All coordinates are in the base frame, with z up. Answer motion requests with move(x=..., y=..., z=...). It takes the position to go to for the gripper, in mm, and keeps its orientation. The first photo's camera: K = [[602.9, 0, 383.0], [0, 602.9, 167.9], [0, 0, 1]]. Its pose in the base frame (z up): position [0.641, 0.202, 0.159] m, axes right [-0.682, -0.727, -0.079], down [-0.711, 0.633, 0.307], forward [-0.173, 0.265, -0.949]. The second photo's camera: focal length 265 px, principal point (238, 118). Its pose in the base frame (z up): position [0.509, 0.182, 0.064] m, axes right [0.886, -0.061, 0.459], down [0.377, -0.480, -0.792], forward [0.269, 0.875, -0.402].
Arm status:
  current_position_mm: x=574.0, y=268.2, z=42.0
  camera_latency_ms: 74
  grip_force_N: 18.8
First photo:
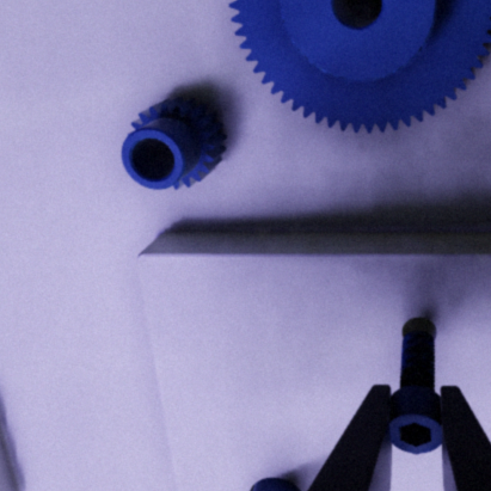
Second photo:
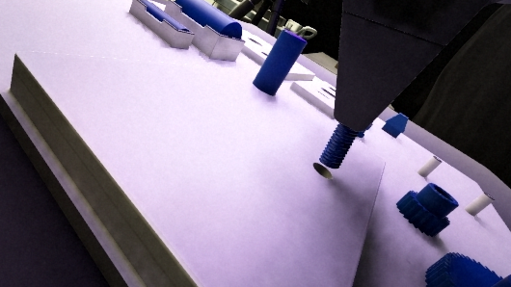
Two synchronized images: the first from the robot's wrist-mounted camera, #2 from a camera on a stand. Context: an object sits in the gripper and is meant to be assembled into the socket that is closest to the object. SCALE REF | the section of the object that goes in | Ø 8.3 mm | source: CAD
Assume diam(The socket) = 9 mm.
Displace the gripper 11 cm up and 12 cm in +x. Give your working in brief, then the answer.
Now at x=574.0, y=268.2, z=42.0
Move by x=120.0, y=0.0, z=110.0
x: 574.0 + 120.0 = 694.0
y: 268.2 + 0.0 = 268.2
z: 42.0 + 110.0 = 152.0
Answer: move(x=694.0, y=268.2, z=152.0)
